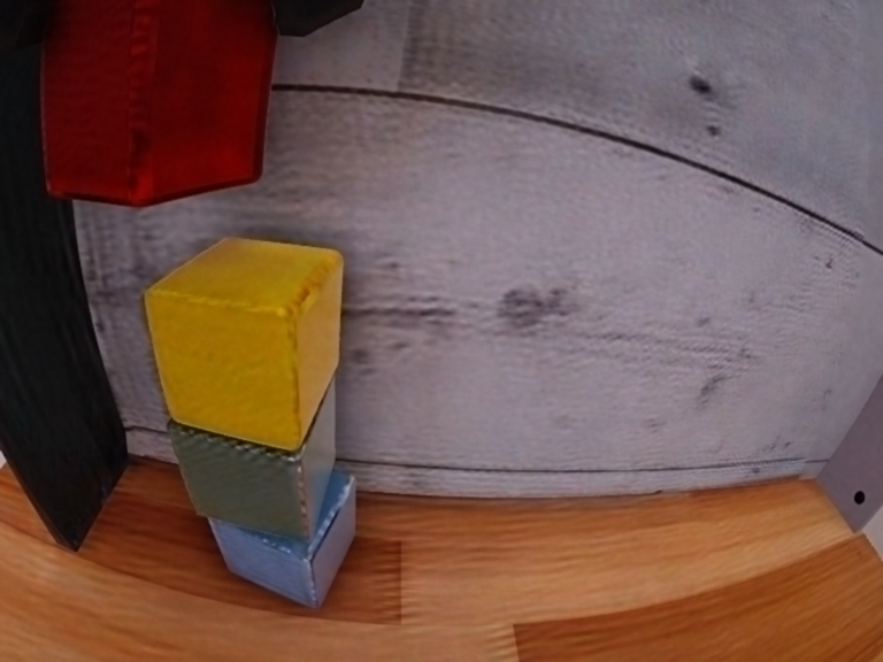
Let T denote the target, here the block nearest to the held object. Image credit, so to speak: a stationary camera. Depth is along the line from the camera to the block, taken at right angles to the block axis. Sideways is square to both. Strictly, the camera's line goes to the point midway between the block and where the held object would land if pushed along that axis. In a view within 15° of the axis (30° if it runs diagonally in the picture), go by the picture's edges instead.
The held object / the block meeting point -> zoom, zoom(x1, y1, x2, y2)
zoom(0, 0, 530, 530)
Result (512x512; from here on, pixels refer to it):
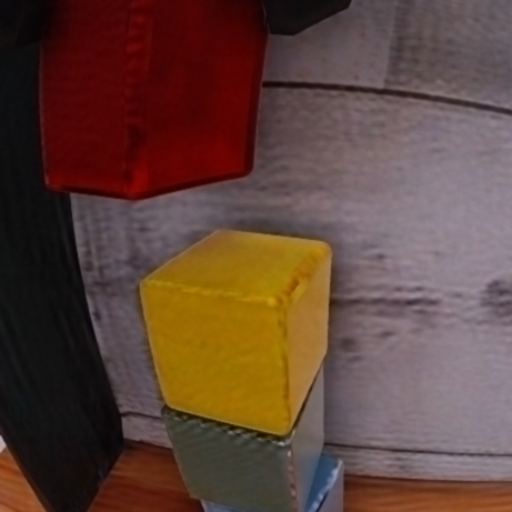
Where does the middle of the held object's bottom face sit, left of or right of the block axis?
left
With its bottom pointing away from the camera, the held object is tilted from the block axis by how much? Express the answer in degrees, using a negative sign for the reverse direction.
7
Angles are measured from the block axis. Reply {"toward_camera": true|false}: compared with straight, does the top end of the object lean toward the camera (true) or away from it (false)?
{"toward_camera": true}
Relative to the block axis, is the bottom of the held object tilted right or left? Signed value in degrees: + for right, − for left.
-1
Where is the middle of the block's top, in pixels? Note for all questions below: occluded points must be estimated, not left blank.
(241, 256)
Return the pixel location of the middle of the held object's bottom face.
(155, 164)
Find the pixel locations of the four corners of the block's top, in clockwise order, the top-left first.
(138, 278), (215, 227), (331, 241), (284, 300)
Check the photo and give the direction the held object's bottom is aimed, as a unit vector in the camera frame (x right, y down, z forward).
[-0.21, 0.81, 0.55]
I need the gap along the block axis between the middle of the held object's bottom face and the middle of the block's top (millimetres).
17.3 mm
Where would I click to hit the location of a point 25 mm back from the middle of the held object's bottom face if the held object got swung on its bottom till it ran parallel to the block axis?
(161, 29)
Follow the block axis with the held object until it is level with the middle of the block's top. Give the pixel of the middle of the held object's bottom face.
(160, 251)
